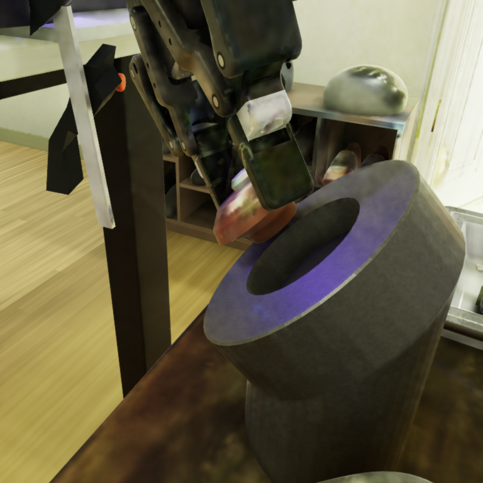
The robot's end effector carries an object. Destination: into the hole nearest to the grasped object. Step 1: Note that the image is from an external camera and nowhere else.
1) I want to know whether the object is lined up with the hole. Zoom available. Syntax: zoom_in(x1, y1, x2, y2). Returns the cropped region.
zoom_in(190, 160, 400, 370)
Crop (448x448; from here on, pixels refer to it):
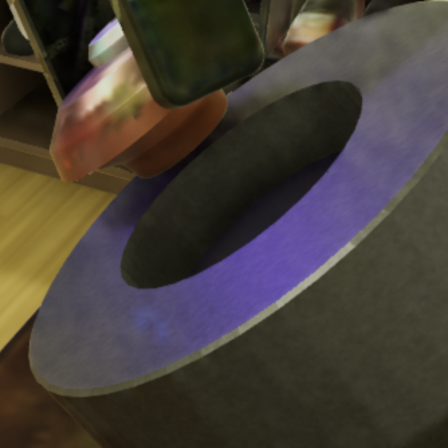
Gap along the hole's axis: 2.2 mm
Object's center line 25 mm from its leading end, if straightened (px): (107,49)
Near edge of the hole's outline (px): (273,224)
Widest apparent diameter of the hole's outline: 303 px
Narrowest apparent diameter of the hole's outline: 100 px
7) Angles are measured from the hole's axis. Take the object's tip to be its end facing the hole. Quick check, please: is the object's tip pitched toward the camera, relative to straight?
Yes
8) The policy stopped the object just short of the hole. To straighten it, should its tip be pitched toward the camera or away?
Its tip should be pitched away from the camera.
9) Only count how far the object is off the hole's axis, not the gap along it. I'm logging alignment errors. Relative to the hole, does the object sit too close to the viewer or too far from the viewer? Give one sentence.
It sits too far from the viewer.
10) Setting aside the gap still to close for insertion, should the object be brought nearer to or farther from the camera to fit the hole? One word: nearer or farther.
nearer
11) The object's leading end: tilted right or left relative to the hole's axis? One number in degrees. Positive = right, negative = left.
1
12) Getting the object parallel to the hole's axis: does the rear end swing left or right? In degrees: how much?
Right, 1 degree
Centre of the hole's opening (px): (235,180)
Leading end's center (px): (185,141)
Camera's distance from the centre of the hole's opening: 17.9 cm
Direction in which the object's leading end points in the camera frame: [0.66, 0.72, 0.19]
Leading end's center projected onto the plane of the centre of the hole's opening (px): (192,148)
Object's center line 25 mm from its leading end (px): (104,50)
